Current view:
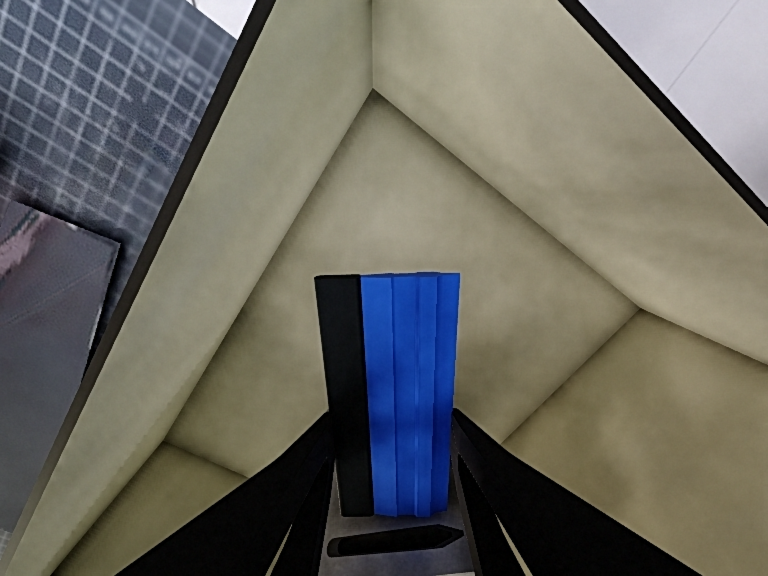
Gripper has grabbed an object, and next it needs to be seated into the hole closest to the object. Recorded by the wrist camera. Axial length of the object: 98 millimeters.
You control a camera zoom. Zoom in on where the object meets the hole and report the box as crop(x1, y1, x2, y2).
crop(190, 126, 640, 576)
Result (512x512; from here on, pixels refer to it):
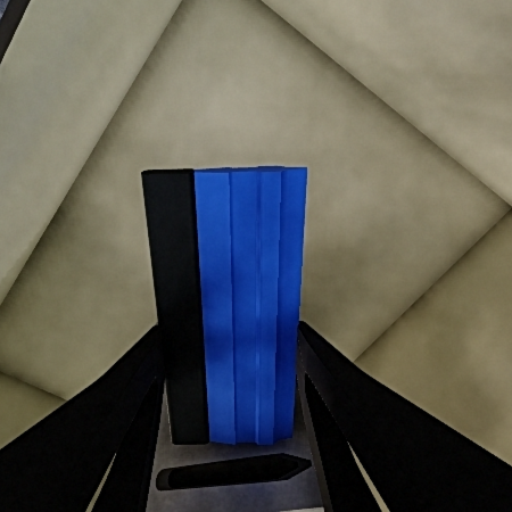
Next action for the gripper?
Tilt the object's rear end 8 degrees to the left, pivoting on its leading end. Move the object 2.3 mm to the left and 8.1 mm toward the viewer. Then push it straight in.
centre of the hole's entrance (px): (232, 471)
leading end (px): (231, 437)
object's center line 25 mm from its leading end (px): (229, 383)
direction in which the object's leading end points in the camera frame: [0.03, 0.95, 0.32]
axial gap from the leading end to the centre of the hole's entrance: 4.0 mm
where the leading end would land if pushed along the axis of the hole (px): (233, 444)
